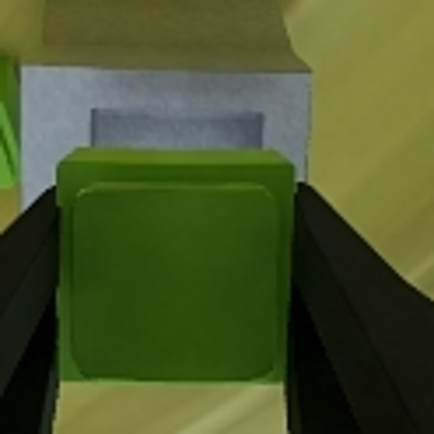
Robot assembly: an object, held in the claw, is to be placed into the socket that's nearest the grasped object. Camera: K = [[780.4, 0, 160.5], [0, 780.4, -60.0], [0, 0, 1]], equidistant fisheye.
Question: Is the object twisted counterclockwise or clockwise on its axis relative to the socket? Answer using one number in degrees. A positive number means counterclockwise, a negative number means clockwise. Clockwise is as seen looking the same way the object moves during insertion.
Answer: +1

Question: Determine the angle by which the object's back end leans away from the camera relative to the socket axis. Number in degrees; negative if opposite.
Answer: -10

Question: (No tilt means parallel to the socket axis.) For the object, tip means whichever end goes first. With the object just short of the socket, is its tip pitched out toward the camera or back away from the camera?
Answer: Back away from the camera

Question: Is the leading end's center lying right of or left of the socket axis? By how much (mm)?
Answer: 0.0 mm

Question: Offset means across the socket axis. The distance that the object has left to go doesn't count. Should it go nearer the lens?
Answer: No

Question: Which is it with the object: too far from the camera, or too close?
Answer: Too close to the camera, 2.0 mm.

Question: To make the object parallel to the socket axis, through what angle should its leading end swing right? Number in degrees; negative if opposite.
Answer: 0

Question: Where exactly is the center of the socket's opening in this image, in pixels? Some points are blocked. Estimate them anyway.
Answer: (174,193)

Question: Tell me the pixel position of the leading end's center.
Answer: (174,247)

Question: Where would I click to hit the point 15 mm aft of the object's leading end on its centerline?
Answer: (174,271)

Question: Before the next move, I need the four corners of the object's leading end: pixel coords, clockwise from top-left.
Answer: (73,146), (278,148), (273,340), (73,338)

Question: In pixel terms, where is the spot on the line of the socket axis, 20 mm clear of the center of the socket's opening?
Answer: (174,230)

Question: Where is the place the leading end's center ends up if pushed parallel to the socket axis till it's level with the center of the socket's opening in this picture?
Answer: (174,184)
